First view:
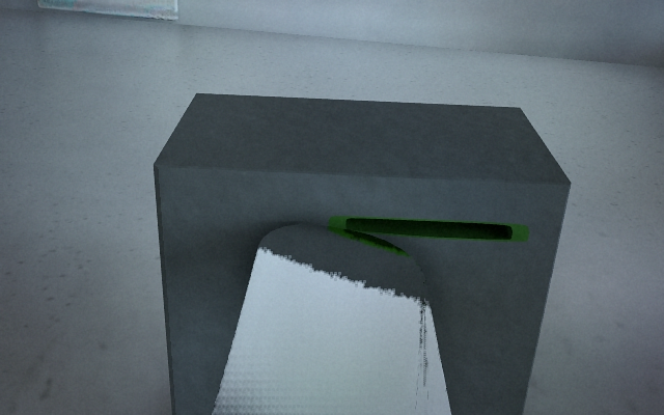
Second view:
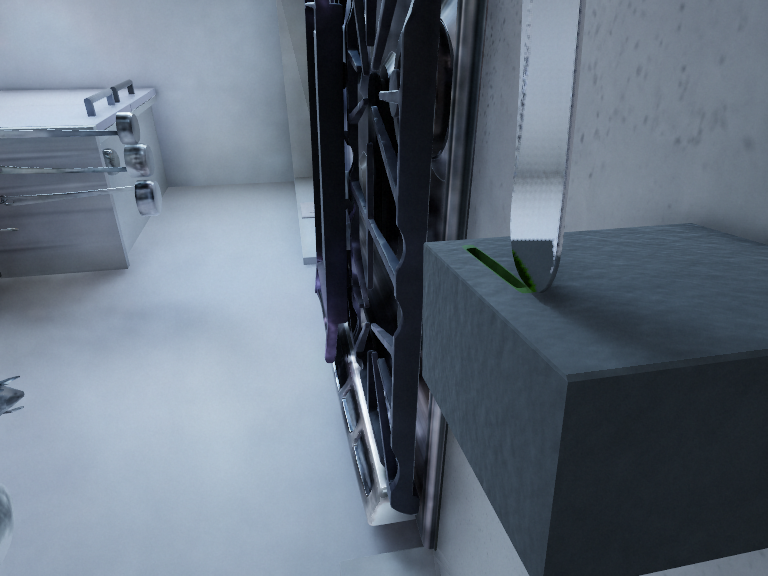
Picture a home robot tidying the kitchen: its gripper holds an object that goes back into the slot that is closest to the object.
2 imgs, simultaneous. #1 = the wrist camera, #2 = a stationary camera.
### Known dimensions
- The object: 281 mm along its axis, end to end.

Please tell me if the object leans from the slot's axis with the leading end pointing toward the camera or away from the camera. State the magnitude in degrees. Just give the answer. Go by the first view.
1° away
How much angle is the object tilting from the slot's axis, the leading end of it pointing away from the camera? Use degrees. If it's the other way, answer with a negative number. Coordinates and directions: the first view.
1
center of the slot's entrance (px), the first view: (428, 228)
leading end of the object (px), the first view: (343, 231)
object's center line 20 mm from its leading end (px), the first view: (341, 289)
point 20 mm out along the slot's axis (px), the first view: (442, 289)
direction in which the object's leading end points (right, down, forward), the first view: [0.02, -0.42, 0.91]
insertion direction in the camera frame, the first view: [0.02, -0.45, 0.90]
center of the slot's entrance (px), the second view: (493, 265)
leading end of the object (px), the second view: (528, 285)
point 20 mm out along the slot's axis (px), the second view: (498, 177)
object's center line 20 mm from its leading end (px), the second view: (535, 186)
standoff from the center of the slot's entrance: 0.6 mm
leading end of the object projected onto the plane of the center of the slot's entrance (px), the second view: (527, 287)
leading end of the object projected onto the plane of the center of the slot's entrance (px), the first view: (343, 229)
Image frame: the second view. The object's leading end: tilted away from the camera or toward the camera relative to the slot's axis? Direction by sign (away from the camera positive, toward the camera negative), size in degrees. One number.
1
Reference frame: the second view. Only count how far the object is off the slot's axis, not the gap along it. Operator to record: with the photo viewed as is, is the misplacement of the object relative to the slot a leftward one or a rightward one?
Rightward
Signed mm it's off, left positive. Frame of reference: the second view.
-7.5 mm
